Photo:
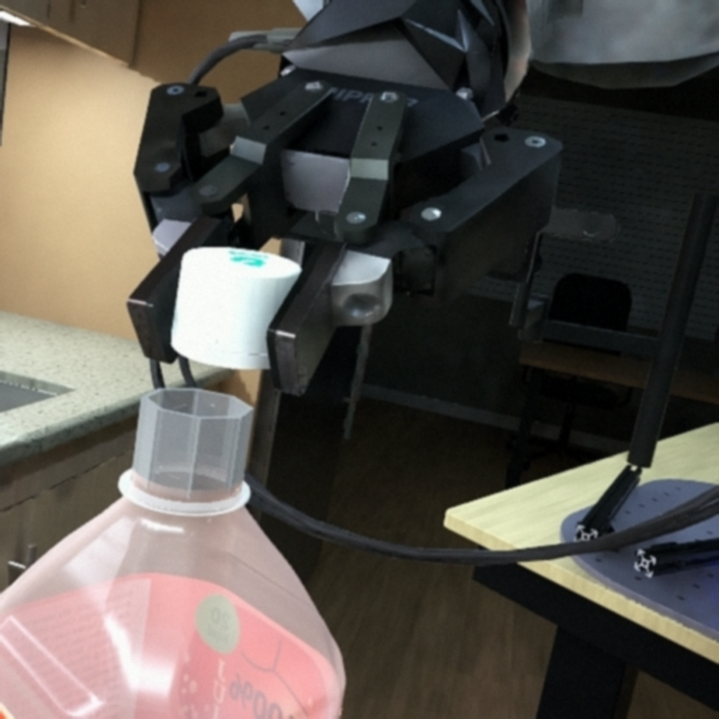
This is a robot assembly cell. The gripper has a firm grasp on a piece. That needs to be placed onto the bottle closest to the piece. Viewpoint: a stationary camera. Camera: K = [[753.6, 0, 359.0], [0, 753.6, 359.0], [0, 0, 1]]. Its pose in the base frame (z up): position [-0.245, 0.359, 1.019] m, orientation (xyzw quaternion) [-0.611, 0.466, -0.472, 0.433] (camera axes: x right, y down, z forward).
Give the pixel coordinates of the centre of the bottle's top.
(198, 402)
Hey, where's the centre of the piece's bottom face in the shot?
(235, 348)
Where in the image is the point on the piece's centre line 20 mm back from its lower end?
(243, 273)
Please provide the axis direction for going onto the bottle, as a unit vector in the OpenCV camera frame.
[-0.17, 0.97, 0.18]
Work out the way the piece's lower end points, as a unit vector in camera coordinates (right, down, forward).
[-0.15, 0.94, 0.31]
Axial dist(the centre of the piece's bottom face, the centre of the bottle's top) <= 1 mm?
no
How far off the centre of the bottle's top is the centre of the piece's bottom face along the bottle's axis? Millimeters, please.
12 mm
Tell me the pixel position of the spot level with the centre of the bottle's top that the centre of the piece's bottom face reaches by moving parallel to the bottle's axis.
(228, 394)
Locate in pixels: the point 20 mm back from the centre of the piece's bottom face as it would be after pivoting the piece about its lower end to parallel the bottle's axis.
(246, 272)
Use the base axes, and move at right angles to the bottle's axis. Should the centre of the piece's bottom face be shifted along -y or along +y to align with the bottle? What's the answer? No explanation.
+y
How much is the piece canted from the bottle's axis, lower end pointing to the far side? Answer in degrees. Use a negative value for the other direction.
7
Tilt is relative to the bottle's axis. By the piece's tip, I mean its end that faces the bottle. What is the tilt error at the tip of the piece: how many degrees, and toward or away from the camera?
7° away from the camera
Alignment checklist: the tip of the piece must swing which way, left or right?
left
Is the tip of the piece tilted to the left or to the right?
The tip is tilted to the right.
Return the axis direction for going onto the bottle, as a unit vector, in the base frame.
[0.00, 0.00, -1.00]
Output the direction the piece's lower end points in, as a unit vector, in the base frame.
[0.13, -0.01, -0.99]
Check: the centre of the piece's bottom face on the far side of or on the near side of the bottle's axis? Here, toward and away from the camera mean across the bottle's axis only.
far side
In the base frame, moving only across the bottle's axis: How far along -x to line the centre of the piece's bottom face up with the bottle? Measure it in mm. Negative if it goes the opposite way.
13
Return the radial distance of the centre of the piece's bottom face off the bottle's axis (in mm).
14 mm
